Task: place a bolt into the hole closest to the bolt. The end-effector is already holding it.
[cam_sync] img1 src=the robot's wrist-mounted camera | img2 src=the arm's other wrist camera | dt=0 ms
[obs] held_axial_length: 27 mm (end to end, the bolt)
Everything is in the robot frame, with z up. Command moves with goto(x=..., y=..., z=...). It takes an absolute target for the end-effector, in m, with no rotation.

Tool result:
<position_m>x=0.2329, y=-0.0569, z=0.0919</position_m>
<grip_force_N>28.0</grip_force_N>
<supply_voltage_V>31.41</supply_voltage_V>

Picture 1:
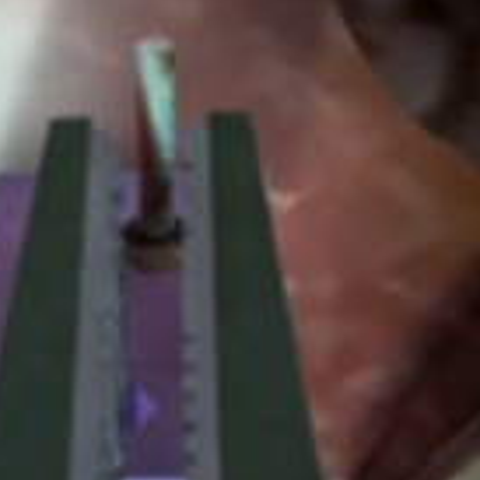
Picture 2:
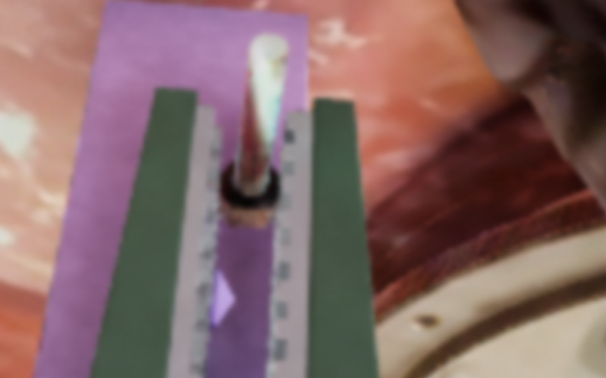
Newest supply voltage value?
31.41 V
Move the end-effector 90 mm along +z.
goto(x=0.2329, y=-0.0569, z=0.1819)
